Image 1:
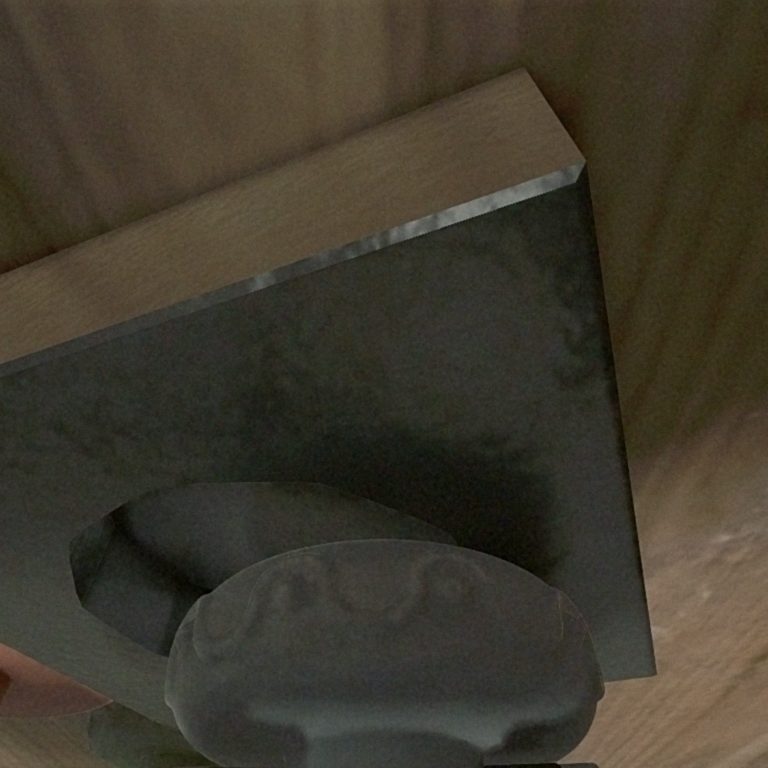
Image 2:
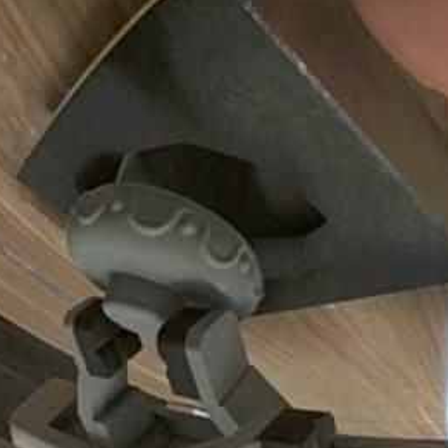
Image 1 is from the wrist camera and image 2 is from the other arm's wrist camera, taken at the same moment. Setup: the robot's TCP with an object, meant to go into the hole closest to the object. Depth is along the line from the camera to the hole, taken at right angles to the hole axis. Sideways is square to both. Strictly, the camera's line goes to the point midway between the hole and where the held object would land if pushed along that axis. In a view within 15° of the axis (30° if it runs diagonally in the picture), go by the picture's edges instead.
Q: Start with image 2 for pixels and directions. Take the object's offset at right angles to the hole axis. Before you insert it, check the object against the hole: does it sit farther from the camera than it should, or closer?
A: Farther
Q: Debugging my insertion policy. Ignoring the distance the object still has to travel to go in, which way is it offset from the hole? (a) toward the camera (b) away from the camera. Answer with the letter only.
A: b
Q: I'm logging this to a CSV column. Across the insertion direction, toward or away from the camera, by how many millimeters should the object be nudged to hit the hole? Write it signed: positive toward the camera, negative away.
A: 11.8
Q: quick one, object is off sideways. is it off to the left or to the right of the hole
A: to the left
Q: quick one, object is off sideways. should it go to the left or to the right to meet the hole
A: to the right
